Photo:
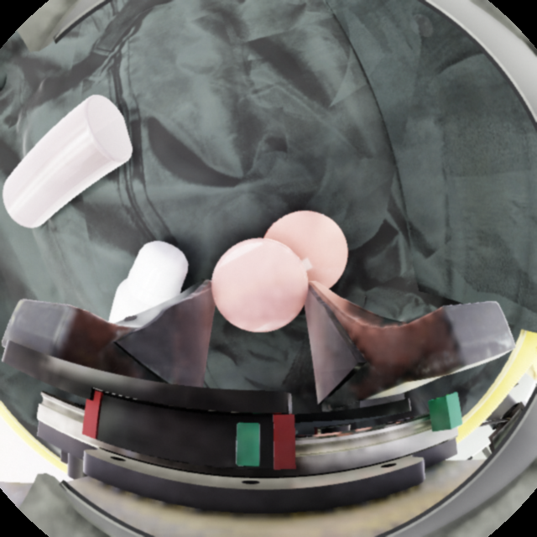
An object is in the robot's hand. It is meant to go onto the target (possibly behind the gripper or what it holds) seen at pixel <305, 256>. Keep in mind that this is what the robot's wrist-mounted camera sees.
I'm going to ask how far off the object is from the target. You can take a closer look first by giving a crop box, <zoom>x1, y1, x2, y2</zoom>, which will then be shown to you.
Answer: <zoom>120, 90, 430, 400</zoom>
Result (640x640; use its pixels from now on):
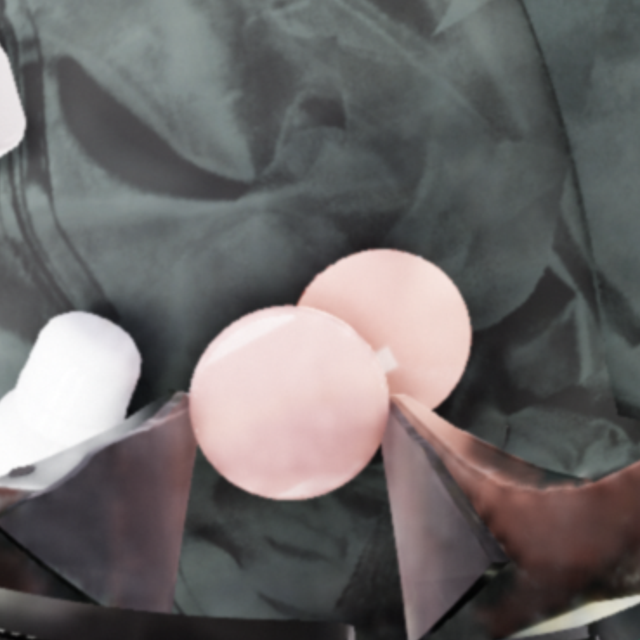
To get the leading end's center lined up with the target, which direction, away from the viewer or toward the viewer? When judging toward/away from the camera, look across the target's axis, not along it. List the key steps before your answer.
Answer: Leading end at x=289, y=402, target at x=382, y=343
Gap along the axis ≈ 7.9 mm
Pushed straight on, it lands at x=289, y=392
Its miss has a component of 22.6 px away from the viewer
Scale that way ≈ 3.11 px/mm
Offset = 22.6 / 3.11 = 7.3 mm
=> Toward
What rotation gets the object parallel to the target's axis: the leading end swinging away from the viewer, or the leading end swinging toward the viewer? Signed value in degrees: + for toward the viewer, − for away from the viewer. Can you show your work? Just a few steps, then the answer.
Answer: If it were straight, the object would be seen about 22° from end-on
It's seen about 16° from end-on
Its tail end leans 22 - 16 = 6° toward the viewer, so its leading end points away from the viewer
=> 6
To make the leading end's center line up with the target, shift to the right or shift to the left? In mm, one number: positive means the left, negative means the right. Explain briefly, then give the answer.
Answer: Leading end at x=289, y=402, target at x=382, y=343
Gap along the axis ≈ 7.9 mm
Pushed straight on, it lands at x=289, y=392
Its miss has a component of 103.8 px to the left
Scale that way ≈ 3.29 px/mm
Offset = 103.8 / 3.29 = 31.6 mm
=> -31.6
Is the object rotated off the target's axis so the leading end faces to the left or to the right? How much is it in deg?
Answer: Left, 2°
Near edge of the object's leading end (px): x=260, y=309
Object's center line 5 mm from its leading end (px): x=289, y=407
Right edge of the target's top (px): x=470, y=319
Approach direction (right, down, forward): [-0.03, -0.31, 0.95]
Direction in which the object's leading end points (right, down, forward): [-0.04, -0.20, 0.98]
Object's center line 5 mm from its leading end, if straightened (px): x=289, y=409
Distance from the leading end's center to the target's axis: 32.4 mm
